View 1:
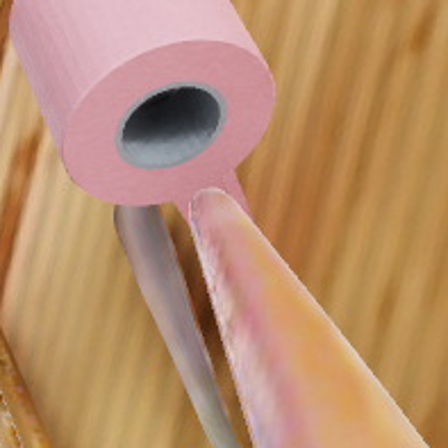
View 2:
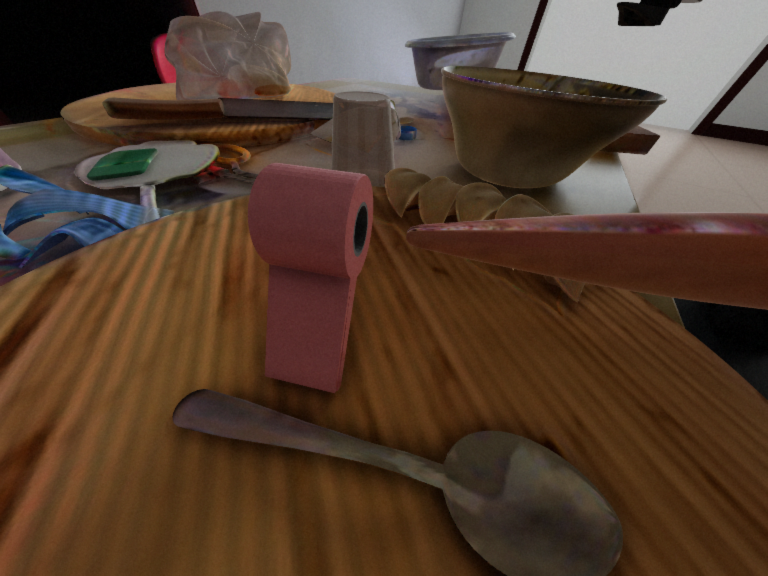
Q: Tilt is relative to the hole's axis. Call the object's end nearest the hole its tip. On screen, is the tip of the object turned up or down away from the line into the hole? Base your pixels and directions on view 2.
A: down
